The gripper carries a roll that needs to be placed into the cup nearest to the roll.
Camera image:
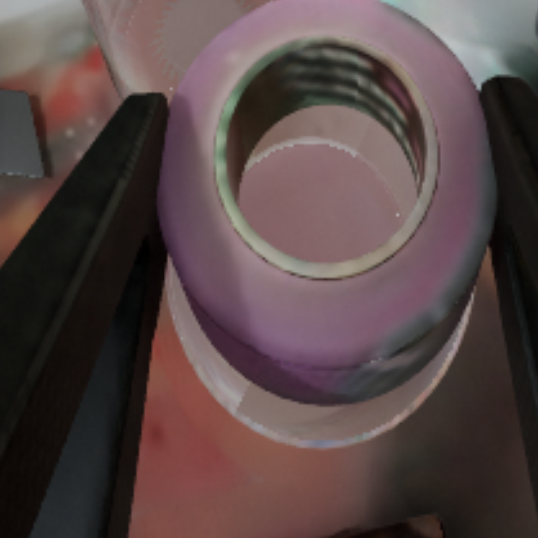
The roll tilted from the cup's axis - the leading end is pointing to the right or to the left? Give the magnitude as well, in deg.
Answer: right, 4 degrees
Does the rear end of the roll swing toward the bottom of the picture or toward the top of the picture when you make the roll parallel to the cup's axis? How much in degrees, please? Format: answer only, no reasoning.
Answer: down, 12 degrees
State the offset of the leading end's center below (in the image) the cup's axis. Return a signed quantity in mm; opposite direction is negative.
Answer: 0.5
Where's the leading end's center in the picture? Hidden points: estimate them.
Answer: (327, 196)
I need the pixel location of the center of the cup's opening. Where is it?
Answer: (322, 224)
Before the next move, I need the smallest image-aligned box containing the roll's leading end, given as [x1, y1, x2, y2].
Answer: [174, 51, 482, 406]
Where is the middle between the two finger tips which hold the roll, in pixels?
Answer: (325, 113)
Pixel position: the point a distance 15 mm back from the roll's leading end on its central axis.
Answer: (326, 148)
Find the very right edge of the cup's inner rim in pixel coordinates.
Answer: (472, 225)
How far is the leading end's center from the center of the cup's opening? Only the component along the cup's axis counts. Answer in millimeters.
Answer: Can't tell exactly from nearly end-on: roughly 24 to 40 mm. A side view would settle it.
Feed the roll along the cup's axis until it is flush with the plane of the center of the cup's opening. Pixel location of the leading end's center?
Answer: (316, 227)
